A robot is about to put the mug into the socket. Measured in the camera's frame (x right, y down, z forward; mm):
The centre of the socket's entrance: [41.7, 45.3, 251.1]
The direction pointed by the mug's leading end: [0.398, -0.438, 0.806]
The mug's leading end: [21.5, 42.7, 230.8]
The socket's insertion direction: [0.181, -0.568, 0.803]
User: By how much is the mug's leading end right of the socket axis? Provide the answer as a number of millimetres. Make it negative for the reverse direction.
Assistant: -17
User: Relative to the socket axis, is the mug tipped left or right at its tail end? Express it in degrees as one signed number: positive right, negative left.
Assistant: -13
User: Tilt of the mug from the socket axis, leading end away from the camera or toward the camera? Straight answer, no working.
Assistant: away
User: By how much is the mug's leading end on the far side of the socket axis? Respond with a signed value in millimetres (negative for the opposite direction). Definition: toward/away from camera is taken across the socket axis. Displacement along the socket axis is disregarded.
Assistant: -14
